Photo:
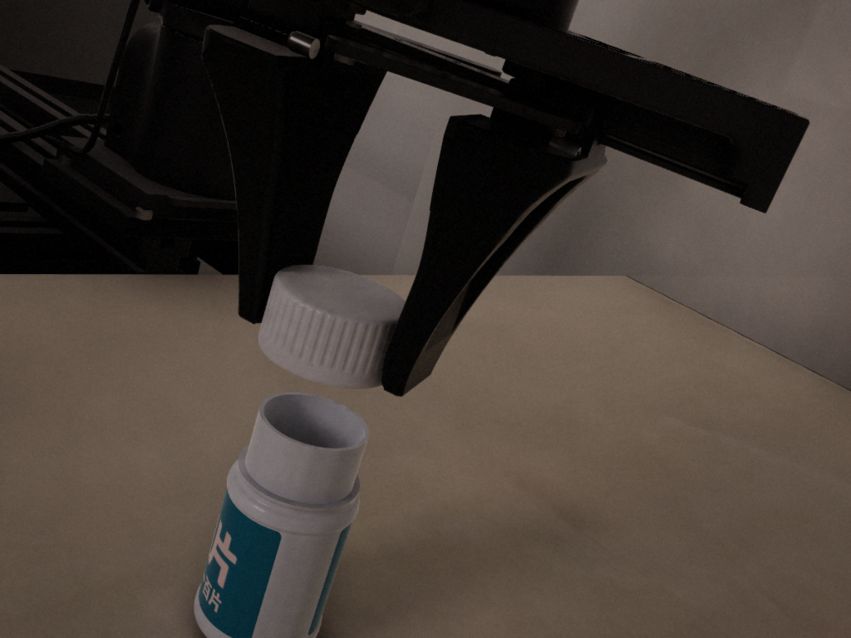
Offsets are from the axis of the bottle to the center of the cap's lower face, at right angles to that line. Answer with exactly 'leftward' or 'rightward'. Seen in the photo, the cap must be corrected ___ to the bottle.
rightward
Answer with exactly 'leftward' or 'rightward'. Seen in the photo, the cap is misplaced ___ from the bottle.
leftward
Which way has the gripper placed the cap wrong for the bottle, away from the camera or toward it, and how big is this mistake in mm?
Toward the camera, 7 mm.
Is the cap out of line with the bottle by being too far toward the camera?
Yes
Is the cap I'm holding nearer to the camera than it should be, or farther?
It's nearer than it should be.
